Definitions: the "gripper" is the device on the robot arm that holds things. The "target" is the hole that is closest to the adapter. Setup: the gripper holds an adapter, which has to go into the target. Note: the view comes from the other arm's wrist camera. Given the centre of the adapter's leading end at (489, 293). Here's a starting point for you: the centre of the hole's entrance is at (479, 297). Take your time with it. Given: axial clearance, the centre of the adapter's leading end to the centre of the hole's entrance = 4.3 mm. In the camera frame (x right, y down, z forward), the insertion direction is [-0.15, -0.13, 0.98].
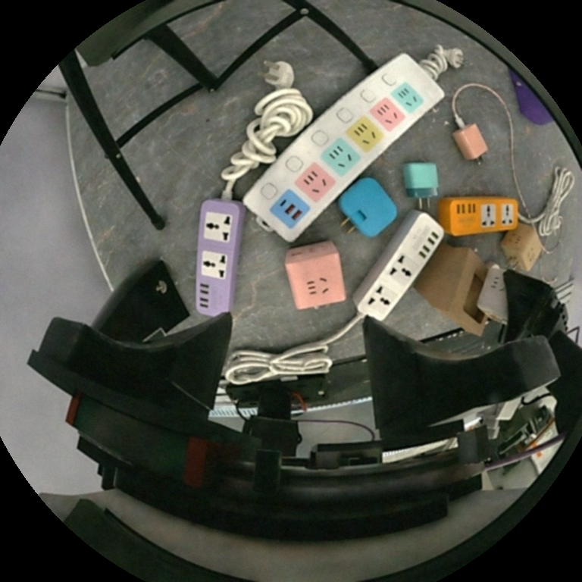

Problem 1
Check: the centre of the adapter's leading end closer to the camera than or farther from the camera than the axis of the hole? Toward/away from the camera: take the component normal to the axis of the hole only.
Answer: farther

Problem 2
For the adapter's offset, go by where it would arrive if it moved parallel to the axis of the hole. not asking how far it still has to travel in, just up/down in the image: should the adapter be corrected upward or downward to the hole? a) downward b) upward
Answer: a

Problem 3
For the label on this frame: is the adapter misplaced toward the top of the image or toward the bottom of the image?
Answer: Top

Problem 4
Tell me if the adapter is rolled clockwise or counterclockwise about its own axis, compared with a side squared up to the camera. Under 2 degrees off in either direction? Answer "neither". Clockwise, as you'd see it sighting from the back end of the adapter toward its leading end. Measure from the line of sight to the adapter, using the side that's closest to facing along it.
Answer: clockwise

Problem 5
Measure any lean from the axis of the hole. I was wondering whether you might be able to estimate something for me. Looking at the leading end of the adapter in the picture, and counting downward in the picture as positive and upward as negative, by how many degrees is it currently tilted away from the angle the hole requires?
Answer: -4°

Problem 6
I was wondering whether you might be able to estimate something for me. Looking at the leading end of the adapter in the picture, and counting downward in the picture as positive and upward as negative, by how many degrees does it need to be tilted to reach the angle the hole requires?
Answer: +4°

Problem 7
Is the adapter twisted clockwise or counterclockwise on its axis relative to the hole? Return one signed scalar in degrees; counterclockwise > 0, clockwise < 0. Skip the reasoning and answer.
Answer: 1
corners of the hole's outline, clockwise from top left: (476, 266), (493, 286), (480, 325), (461, 309)
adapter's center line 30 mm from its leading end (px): (505, 297)
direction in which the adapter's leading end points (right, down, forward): [-0.11, -0.19, 0.97]
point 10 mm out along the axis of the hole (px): (485, 298)
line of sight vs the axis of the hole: 57 degrees
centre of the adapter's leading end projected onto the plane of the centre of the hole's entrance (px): (487, 292)
